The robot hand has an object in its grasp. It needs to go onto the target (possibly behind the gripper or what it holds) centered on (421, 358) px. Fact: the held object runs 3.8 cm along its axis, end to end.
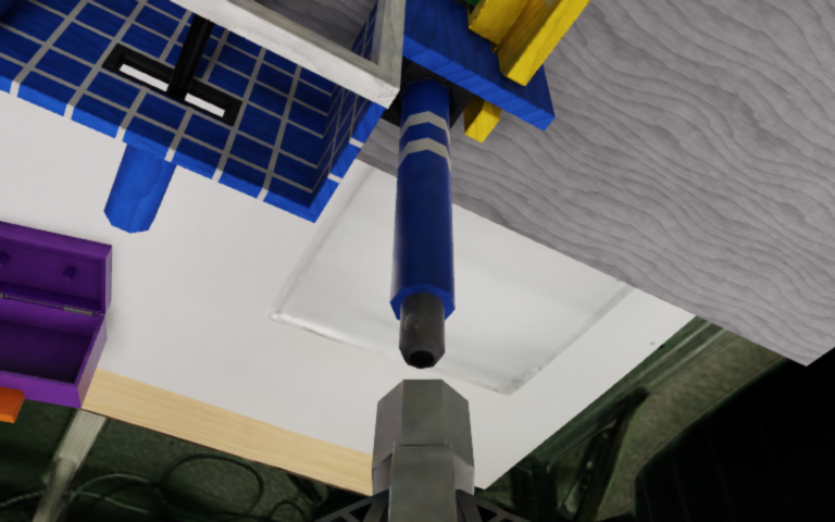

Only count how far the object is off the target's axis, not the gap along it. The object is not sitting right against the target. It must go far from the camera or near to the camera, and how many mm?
Near to the camera, by 5 mm.
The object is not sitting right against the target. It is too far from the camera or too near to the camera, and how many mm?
Too far from the camera, by 5 mm.
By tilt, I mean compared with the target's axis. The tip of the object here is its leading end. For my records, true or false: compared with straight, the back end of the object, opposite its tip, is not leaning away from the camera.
True
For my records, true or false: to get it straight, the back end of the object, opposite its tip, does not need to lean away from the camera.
False
